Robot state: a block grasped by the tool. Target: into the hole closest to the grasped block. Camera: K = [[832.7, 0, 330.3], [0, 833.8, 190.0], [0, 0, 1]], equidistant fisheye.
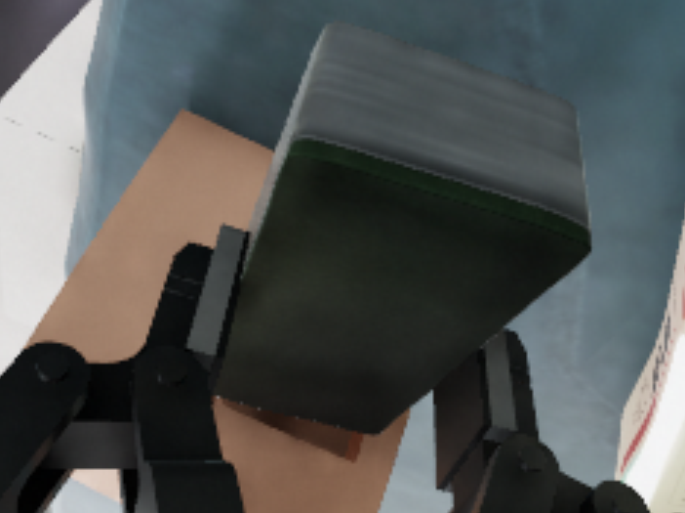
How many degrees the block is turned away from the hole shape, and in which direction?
10° counterclockwise

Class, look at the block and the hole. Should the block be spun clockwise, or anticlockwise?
clockwise

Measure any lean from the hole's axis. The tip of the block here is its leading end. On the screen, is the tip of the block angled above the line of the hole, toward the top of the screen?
Yes
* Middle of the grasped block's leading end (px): (298,367)
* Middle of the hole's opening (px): (288,379)
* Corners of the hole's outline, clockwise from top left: (226,296), (385,372), (354,465), (181,384)
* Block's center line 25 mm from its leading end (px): (322,333)
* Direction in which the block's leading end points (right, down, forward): [-0.26, 0.51, 0.82]
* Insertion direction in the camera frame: [-0.32, 0.59, 0.74]
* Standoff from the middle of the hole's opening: 8 mm
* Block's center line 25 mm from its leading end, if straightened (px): (328,323)
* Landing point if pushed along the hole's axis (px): (290,379)
